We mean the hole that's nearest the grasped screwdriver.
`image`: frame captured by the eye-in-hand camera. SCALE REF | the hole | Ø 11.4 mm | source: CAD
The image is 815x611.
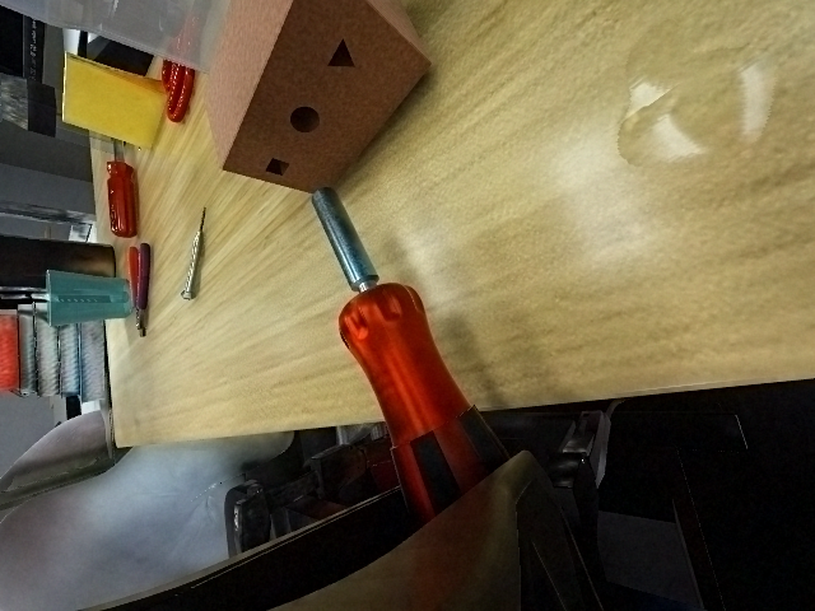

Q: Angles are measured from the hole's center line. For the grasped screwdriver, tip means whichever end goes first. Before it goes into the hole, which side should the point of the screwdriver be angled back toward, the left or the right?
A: It should be angled back toward the right.
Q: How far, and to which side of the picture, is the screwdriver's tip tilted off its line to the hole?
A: 6° to the left
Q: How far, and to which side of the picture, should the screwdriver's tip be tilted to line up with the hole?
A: 6° to the right
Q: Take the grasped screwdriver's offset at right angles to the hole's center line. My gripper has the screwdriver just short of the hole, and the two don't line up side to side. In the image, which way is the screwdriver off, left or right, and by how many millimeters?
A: Left, 2.4 mm
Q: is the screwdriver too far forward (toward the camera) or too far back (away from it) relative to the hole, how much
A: too far back, 3.2 mm
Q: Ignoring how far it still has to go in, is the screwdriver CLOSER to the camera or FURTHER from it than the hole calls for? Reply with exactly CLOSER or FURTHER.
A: FURTHER
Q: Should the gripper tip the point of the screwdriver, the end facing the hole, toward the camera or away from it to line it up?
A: Toward the camera
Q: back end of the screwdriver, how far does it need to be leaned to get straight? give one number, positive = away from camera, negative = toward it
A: +5°
